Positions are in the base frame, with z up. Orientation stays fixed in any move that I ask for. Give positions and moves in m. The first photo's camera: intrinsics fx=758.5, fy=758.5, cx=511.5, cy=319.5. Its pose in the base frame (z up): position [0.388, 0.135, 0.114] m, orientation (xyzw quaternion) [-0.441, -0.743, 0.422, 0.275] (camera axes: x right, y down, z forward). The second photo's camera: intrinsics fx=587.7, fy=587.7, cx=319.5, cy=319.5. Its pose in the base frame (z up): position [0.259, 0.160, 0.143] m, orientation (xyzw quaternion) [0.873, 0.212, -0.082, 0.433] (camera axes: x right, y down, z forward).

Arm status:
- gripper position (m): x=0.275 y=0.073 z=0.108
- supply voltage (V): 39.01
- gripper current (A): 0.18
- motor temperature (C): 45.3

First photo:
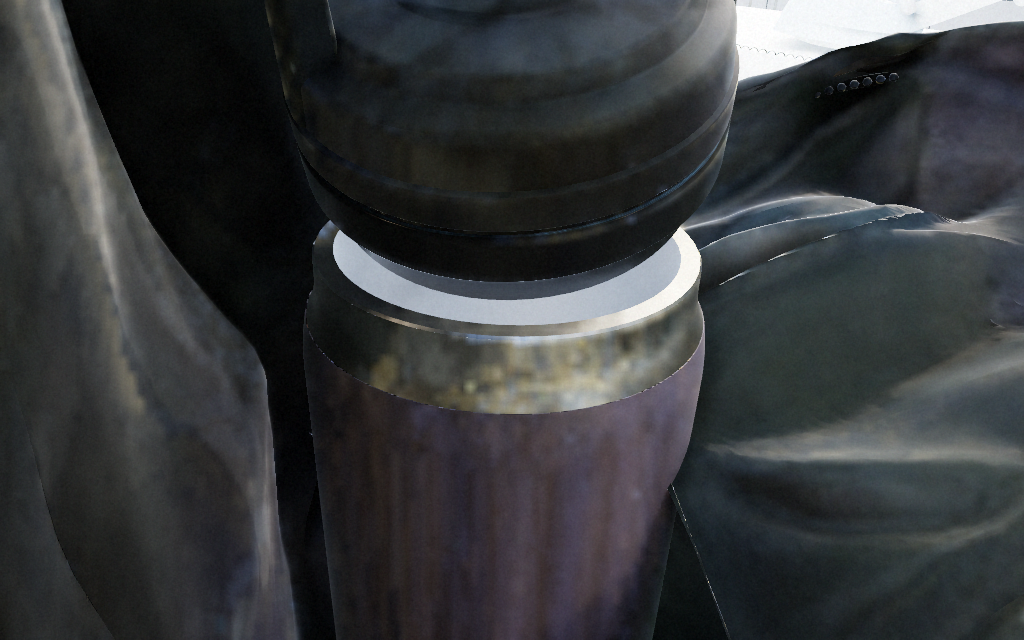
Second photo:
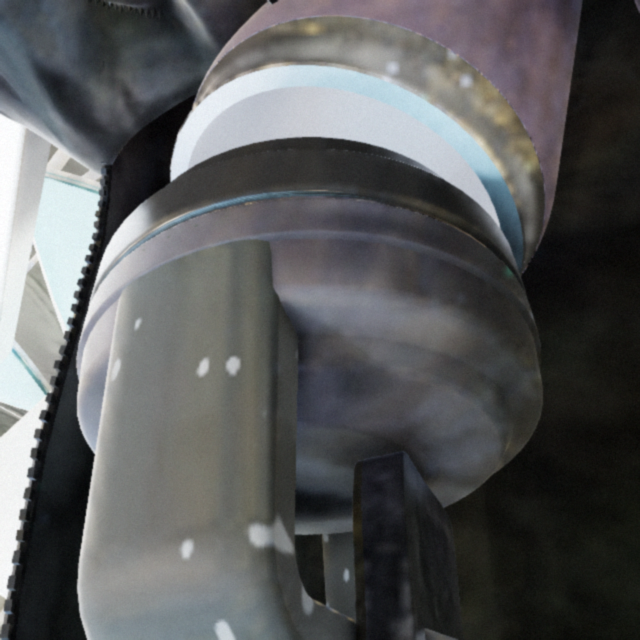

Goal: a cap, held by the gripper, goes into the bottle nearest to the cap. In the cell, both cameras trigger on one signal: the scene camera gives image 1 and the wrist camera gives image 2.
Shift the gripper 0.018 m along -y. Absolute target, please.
x=0.275 y=0.055 z=0.108
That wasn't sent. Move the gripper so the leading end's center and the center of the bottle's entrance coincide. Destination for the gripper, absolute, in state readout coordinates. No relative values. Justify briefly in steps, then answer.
Now at x=0.275 y=0.073 z=0.108
Move by x=0.000 y=-0.001 z=-0.015
x: 0.275 + 0.000 = 0.275
y: 0.073 - 0.001 = 0.072
z: 0.108 - 0.015 = 0.093
=> x=0.275 y=0.072 z=0.093
